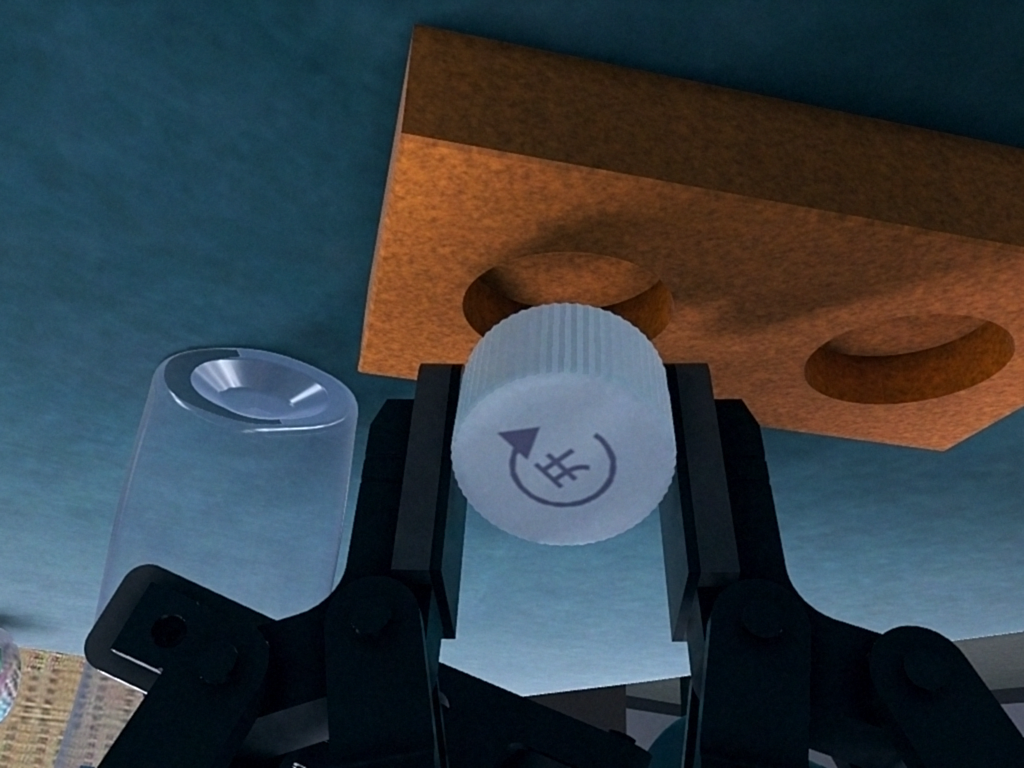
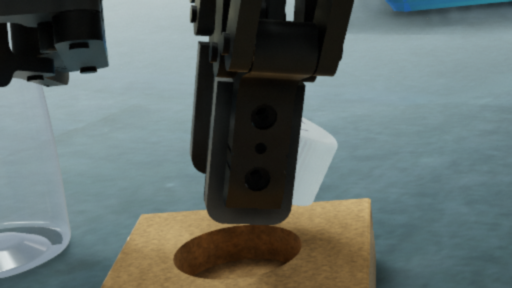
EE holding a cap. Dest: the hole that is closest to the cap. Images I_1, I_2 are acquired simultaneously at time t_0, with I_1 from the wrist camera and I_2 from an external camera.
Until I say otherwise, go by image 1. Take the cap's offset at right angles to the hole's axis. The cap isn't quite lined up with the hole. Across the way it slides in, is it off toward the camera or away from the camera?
toward

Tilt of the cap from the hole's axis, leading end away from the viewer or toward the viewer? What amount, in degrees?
31° away
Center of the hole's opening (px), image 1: (567, 311)
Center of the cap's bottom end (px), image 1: (564, 392)
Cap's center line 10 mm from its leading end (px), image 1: (563, 430)
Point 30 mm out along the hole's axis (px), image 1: (564, 475)
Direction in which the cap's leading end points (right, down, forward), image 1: [0.06, -0.55, 0.83]
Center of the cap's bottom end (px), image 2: (259, 179)
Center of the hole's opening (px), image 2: (237, 250)
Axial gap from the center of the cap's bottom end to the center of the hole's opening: 19.7 mm
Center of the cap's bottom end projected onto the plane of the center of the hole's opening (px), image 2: (268, 244)
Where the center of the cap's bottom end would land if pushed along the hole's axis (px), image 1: (566, 284)
